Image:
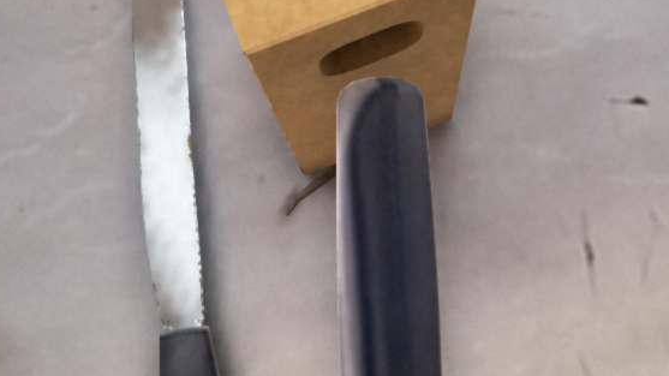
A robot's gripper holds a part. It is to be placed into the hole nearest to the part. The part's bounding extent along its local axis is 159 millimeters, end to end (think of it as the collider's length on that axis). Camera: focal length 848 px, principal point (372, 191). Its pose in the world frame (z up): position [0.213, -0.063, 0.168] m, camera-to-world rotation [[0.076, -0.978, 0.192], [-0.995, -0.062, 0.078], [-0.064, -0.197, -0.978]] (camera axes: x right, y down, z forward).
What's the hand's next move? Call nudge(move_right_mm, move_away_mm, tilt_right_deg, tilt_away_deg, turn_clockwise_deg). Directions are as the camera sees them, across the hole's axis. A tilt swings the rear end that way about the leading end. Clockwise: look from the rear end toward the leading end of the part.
nudge(0.5, 0.2, 20, -8, 0)
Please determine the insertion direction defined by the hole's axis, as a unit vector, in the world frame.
[0.90, 0.43, 0.00]
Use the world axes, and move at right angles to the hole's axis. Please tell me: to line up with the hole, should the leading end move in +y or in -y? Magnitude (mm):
0.5 mm -y
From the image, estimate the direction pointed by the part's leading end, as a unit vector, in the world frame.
[0.98, 0.10, 0.15]
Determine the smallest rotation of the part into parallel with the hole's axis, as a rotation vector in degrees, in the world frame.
[-4, 8, 19]
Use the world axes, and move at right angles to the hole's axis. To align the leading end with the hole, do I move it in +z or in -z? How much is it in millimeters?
0.1 mm -z
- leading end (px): (379, 78)
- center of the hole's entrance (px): (371, 49)
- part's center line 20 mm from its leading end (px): (384, 219)
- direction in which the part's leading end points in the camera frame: [-0.04, -1.00, 0.05]
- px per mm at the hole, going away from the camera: 2.5
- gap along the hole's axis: 4.5 mm
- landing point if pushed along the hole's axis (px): (368, 50)
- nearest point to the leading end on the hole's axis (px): (383, 77)
